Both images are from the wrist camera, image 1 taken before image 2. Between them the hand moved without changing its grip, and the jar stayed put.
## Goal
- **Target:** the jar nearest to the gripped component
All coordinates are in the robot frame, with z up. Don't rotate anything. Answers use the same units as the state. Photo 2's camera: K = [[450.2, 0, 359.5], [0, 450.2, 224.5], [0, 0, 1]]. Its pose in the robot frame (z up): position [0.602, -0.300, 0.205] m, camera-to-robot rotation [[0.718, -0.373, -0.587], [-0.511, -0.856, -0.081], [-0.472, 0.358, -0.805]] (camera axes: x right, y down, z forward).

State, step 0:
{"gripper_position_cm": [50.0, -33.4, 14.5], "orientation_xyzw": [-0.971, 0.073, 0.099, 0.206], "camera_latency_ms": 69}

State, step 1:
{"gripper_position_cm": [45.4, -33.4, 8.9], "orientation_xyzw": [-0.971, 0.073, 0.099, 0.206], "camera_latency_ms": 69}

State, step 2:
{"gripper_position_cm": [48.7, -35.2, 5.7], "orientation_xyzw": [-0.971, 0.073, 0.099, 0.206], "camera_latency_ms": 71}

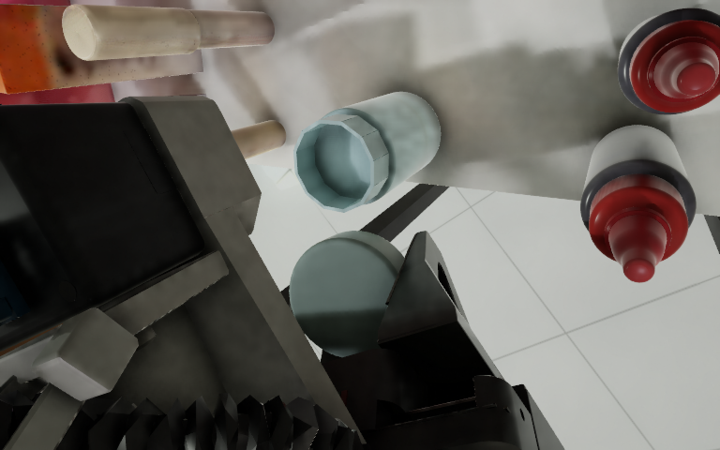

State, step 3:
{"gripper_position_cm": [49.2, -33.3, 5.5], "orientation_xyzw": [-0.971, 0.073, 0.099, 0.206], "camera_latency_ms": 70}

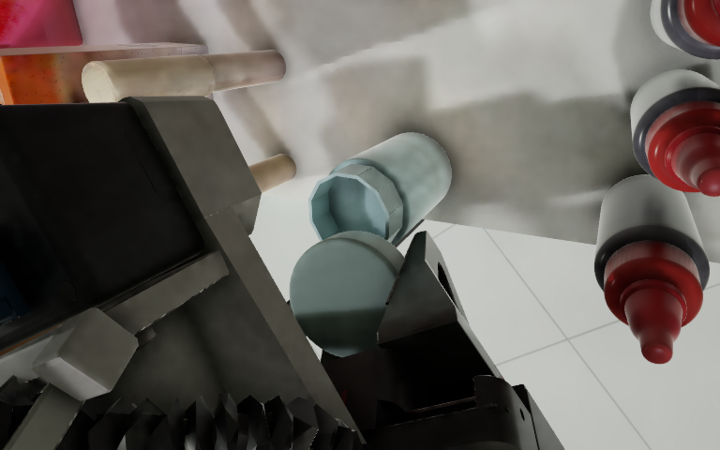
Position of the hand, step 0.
[50.0, -33.4, 14.5]

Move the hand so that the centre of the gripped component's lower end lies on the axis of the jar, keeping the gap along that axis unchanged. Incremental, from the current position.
[0.1, 2.3, 0.0]

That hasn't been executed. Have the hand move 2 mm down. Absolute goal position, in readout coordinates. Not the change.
[49.2, -33.3, 5.3]
